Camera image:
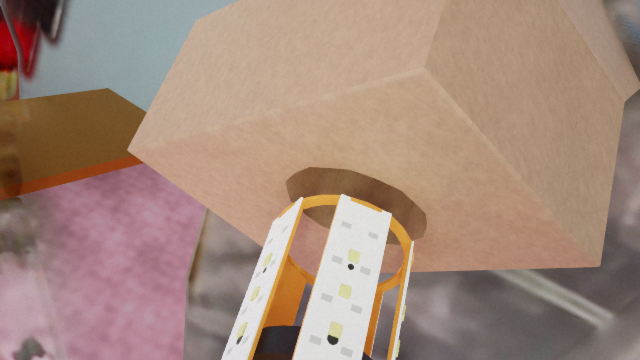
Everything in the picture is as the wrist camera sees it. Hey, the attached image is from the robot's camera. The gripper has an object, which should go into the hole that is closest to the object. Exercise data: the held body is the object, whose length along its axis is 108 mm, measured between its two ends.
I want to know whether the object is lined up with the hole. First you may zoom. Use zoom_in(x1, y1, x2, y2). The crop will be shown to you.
zoom_in(200, 40, 520, 360)
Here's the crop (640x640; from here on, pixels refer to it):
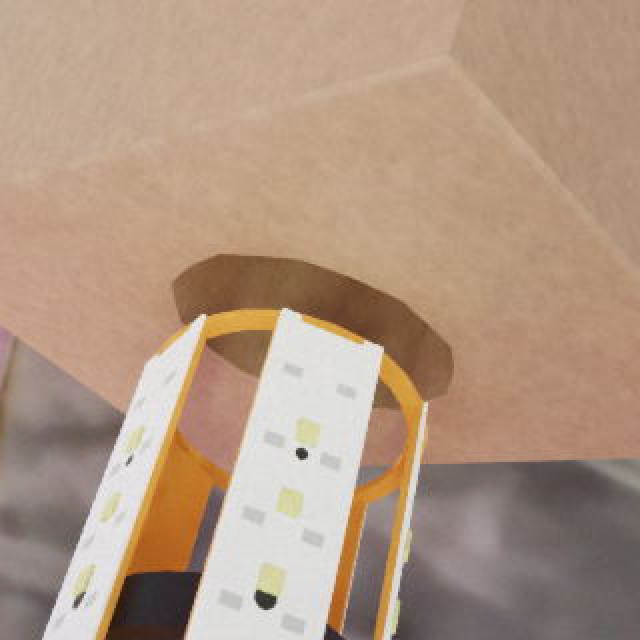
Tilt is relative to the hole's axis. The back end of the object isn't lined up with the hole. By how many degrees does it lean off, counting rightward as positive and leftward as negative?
+2.9°
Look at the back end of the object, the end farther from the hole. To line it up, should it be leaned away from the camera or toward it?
Away
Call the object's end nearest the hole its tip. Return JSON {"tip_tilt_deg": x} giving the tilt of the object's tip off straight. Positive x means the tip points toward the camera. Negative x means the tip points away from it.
{"tip_tilt_deg": -18.5}
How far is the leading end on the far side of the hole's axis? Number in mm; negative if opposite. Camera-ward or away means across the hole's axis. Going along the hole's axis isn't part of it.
-1.7
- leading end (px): (285, 412)
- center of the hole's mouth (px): (310, 336)
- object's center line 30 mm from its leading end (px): (236, 593)
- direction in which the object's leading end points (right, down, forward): [0.22, -0.67, 0.71]
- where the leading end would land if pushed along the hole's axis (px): (312, 332)
